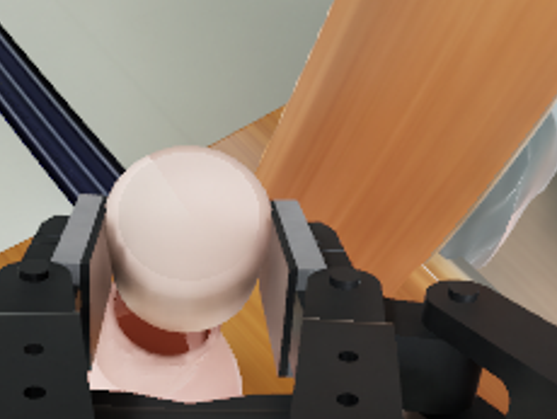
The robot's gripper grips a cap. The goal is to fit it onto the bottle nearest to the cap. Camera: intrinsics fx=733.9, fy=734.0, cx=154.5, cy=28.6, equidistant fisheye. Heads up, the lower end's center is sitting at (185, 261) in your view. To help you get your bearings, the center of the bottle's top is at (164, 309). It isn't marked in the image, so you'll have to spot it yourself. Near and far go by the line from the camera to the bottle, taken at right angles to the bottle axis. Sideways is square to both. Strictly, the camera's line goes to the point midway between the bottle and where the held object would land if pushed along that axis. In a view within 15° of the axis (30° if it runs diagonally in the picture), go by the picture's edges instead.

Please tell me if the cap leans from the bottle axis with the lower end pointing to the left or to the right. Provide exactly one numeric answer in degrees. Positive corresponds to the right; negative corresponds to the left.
7
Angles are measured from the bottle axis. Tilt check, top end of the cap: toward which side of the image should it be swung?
Right
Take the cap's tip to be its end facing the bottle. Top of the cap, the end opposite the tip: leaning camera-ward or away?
Camera-ward
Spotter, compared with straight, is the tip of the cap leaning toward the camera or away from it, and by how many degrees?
Away from the camera, 15°
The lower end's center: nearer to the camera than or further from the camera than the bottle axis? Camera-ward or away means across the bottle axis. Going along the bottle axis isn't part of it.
Further
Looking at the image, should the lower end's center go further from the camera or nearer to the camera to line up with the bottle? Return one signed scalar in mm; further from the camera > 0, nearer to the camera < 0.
-1
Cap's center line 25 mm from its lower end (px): (188, 219)
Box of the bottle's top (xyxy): [106, 259, 222, 363]
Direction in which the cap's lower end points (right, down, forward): [0.01, 0.62, 0.79]
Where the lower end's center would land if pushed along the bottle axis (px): (166, 304)
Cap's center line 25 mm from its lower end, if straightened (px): (213, 199)
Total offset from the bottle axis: 2 mm
